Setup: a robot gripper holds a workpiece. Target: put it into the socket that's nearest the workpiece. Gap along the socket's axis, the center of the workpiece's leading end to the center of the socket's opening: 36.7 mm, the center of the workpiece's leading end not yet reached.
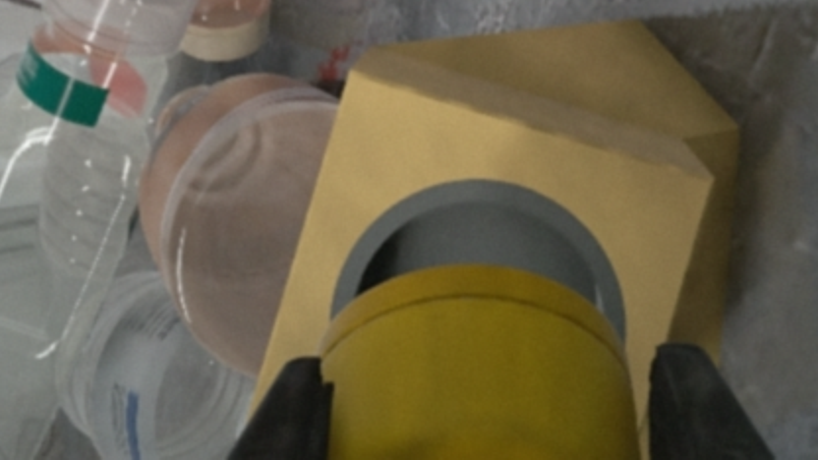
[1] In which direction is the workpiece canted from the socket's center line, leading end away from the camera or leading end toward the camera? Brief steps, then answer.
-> If it were straight, the workpiece would be seen about 24° from end-on
It's seen about 51° from end-on
Its tail end leans 51 - 24 = 27° away from the camera, so its leading end points toward the camera
So: Toward
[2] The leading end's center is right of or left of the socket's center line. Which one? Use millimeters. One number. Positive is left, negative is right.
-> 0.6
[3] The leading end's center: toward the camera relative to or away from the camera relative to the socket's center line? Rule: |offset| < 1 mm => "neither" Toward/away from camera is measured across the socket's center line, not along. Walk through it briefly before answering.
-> Leading end at (470, 379), socket at (477, 327)
Gap along the axis ≈ 36.7 mm
Pushed straight in, it lands at (475, 253)
Its miss has a component of 74.6 px toward the camera
Scale that way ≈ 7.66 px/mm
Offset = 74.6 / 7.66 = 9.7 mm
So: Toward
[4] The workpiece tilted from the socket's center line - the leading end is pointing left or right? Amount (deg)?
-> Left, 1 degree
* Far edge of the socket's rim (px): (474, 455)
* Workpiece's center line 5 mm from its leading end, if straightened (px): (470, 404)
